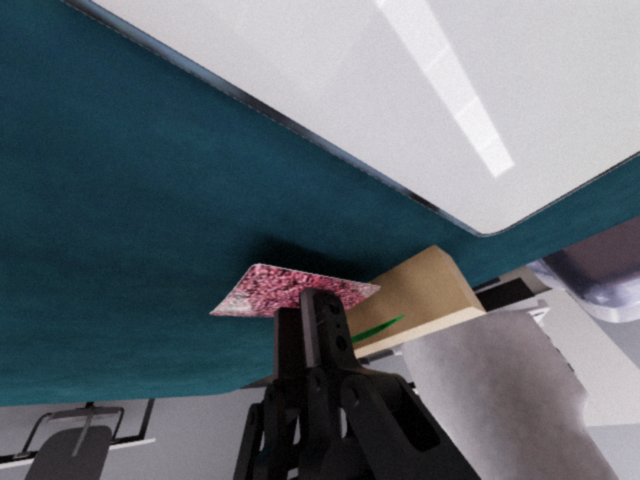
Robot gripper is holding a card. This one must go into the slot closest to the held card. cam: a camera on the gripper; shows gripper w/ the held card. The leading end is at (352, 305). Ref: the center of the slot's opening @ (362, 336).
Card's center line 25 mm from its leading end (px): (326, 303)
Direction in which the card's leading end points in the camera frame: [0.76, 0.24, 0.60]
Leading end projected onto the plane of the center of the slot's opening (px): (363, 308)
